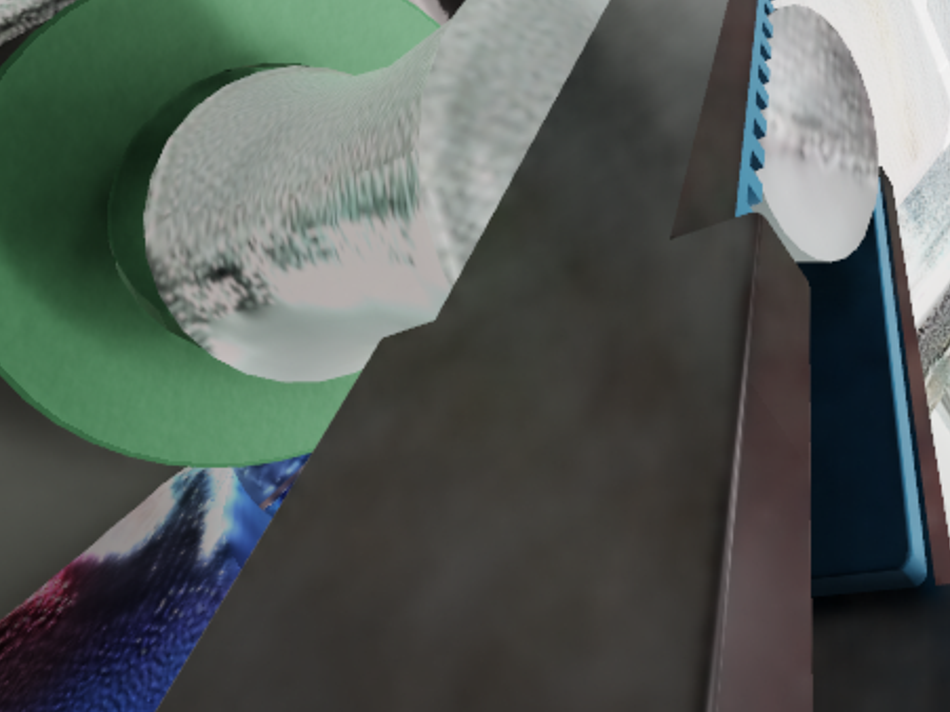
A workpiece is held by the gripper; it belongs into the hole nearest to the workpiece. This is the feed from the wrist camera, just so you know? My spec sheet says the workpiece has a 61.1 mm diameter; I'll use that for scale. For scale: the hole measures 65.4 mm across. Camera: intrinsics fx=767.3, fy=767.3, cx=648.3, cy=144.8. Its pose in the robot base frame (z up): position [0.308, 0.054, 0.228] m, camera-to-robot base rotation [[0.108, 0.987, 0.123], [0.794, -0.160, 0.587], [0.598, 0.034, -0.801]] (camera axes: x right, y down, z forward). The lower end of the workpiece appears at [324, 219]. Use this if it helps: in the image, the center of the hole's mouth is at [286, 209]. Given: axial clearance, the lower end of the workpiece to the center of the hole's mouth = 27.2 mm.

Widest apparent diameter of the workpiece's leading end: 316 px
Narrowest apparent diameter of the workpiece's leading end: 310 px
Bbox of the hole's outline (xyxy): [107, 63, 428, 356]
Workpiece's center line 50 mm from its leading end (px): [475, 192]
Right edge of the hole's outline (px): [429, 199]
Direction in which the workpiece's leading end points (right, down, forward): [-0.74, 0.15, 0.65]
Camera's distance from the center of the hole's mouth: 19.1 cm
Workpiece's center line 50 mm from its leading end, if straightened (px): [414, 257]
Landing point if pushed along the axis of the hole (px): [292, 205]
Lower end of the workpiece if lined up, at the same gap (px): [317, 224]
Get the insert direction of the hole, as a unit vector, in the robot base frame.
[0.00, 0.00, -1.00]
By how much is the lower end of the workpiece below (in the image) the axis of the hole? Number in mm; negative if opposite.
-0.8
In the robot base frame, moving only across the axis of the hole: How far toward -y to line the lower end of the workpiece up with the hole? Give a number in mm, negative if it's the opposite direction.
+1.4
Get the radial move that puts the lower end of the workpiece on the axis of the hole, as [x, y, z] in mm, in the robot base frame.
[0.6, -1.4, 0.0]
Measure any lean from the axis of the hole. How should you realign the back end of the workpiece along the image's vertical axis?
Tilt it down
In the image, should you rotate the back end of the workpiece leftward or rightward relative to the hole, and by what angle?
Leftward, 12°
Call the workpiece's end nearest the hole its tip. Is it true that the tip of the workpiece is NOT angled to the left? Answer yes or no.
no
